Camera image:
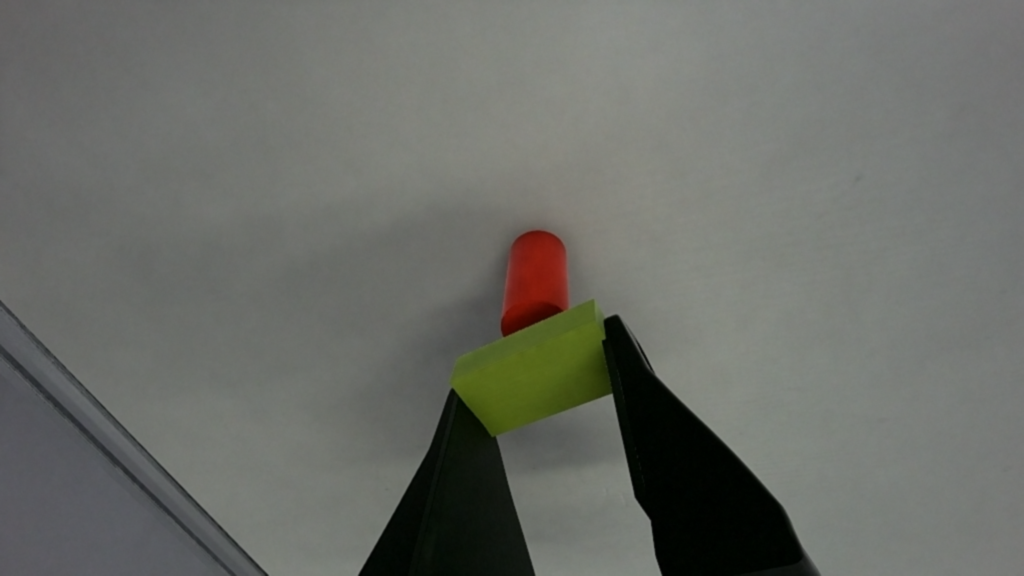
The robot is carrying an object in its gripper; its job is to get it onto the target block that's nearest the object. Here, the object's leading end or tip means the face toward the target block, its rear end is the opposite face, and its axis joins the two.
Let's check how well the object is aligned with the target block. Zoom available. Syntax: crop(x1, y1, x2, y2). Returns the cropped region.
crop(360, 220, 640, 500)
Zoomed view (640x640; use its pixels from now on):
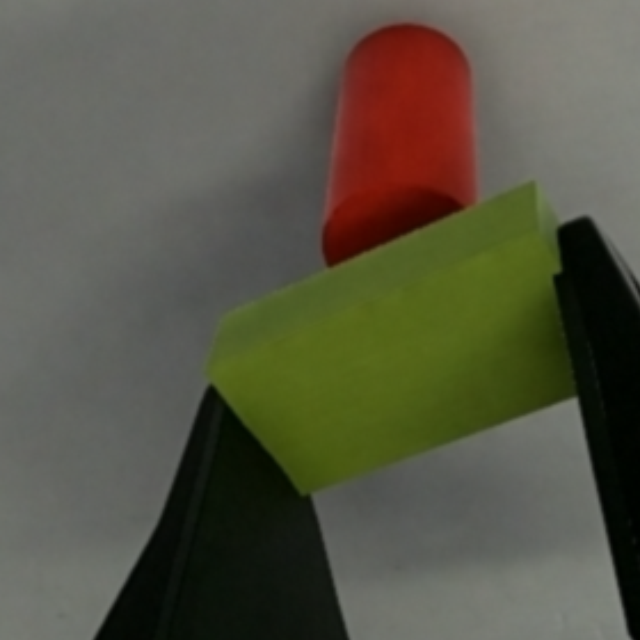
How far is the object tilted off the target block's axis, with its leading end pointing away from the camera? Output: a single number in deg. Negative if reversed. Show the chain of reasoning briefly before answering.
Leading end at [415, 316]
10 mm back along its center line: [410, 361]
If it were straight, that would be at [414, 366]
The difference has a component of 5.0 px closer to the camera
At about 5.4 px/mm, that's 5.0 / 5.4 = 0.9 mm
Its rear end leans asin(0.9 / 10) = 5° that way, so its leading end points farther from the camera
Answer: +5
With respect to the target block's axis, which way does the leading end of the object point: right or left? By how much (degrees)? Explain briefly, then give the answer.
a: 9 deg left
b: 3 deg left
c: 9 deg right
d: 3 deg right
Leading end at [415, 316]
10 mm back along its center line: [410, 361]
If it were straight, that would be at [414, 366]
The difference has a component of 4.1 px left
At about 7.43 px/mm, that's 4.1 / 7.43 = 0.6 mm
Its rear end leans asin(0.6 / 10) = 3° that way, so its leading end points right
Answer: d
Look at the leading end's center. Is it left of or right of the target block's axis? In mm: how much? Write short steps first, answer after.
Leading end at [415, 316], target block at [401, 248]
Gap along the axis ≈ 15.8 mm
Pushed straight on, it lands at [416, 247]
Its miss has a component of 15.3 px right
Scale that way ≈ 6.54 px/mm
Offset = 15.3 / 6.54 = 2.3 mm
Answer: Right, 2.3 mm
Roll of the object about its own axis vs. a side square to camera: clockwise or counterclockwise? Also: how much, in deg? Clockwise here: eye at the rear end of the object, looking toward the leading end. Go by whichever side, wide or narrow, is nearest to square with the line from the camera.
Counterclockwise, 34 deg
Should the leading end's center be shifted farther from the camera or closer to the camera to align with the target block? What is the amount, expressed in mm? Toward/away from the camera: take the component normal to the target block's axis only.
Farther, 0.4 mm
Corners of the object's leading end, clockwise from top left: [221, 314], [534, 177], [618, 319], [312, 435]
